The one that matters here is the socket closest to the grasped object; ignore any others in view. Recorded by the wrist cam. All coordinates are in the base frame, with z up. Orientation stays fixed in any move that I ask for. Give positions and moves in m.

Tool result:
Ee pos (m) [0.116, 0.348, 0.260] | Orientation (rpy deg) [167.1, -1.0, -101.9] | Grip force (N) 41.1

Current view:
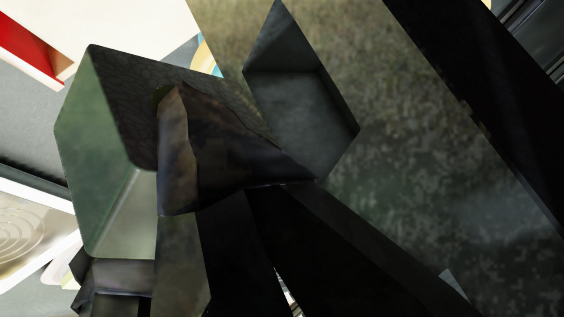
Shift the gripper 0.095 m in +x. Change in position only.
[0.095, 0.000, 0.000]
